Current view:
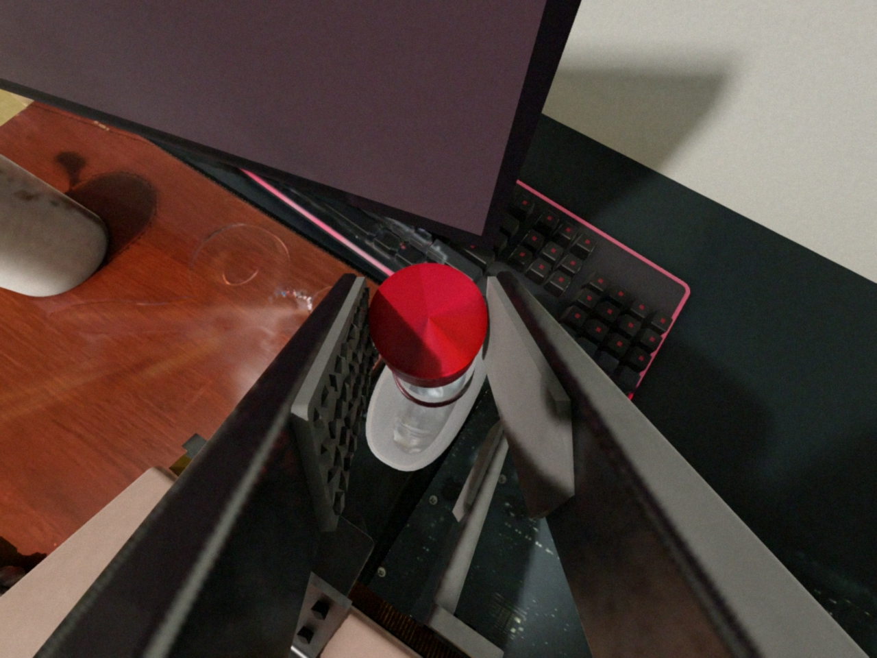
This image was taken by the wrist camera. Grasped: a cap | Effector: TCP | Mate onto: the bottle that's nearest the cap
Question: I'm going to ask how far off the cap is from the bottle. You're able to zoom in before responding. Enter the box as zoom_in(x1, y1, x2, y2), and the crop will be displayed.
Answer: zoom_in(370, 220, 550, 400)
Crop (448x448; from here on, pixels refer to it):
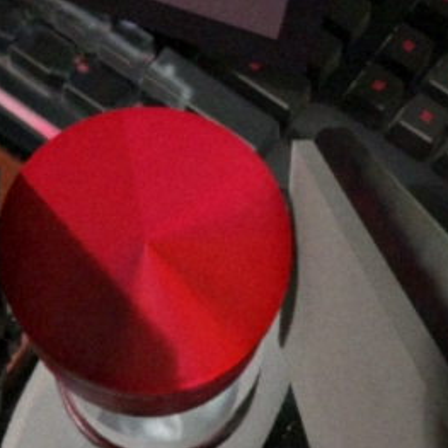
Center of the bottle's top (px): (159, 335)
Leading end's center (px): (146, 287)
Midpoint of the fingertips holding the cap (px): (144, 245)
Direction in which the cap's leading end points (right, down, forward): [-0.03, 0.27, 0.96]
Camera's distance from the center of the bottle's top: 10.0 cm
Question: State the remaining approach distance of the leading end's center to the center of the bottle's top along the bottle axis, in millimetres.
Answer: Unclear from nearly end-on: roughly 0 to 4 mm. A side view would help.
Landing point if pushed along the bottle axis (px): (146, 293)
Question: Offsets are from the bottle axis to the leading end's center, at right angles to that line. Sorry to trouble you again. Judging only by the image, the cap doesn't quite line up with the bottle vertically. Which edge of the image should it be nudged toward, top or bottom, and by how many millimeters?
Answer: Bottom, 5 mm
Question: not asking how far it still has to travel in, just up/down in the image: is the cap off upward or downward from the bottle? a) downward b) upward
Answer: b
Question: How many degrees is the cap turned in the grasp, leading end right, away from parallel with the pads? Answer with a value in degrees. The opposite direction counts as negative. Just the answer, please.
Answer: 1
